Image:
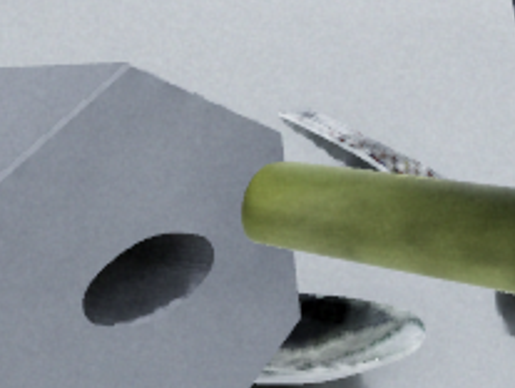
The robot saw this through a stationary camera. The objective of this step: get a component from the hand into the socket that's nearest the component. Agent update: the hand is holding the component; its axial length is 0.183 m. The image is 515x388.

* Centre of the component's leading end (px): (270, 199)
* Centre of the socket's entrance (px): (152, 278)
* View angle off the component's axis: 47.6°
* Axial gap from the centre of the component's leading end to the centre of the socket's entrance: 20.1 mm
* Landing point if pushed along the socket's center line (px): (137, 189)
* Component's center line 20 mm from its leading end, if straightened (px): (440, 212)
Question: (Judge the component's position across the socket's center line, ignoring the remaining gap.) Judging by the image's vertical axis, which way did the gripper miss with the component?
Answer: Up
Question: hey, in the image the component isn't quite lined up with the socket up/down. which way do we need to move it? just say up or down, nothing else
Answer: down
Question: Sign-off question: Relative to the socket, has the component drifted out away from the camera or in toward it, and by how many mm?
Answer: In toward the camera, 4.2 mm
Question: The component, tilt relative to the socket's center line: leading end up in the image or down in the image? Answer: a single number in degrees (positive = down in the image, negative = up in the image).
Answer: -2.7
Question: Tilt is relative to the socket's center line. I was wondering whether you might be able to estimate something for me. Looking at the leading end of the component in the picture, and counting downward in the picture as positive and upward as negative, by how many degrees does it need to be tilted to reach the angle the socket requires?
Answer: +2.7°
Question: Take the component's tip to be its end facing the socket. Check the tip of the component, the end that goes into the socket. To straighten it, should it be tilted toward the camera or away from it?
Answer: Away from it
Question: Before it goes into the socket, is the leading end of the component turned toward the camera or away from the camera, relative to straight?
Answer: toward
